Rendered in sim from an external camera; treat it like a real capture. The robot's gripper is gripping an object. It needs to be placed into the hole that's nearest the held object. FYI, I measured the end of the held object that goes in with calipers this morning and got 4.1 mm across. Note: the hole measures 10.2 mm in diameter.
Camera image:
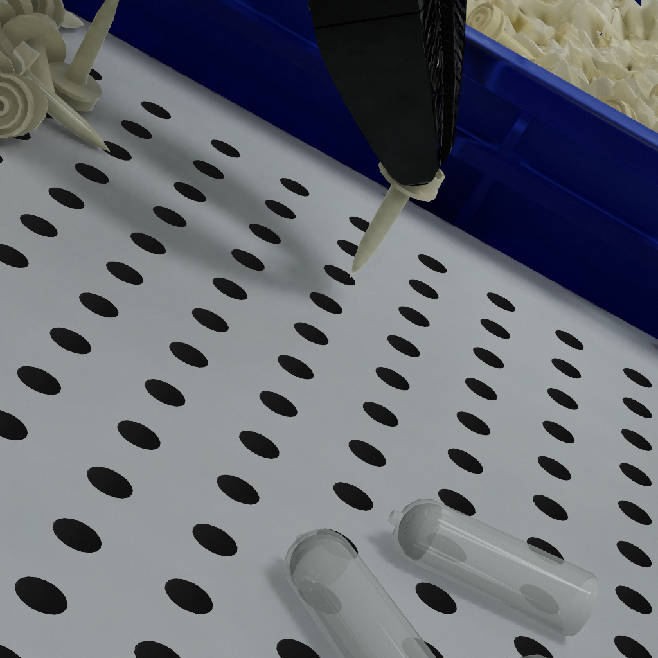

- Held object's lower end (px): (349, 277)
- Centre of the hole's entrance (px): (325, 303)
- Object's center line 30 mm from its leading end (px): (402, 187)
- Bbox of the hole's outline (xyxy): [309, 292, 342, 314]
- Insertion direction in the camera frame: [-0.46, 0.81, 0.37]
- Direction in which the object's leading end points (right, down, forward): [-0.47, 0.80, 0.38]
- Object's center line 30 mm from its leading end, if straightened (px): (401, 186)
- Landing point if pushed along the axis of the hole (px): (334, 305)
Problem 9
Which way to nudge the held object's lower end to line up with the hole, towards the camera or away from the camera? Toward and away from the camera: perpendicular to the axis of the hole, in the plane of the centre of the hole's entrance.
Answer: Towards
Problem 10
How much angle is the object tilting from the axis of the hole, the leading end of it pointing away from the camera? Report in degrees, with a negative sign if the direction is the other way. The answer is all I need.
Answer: 1
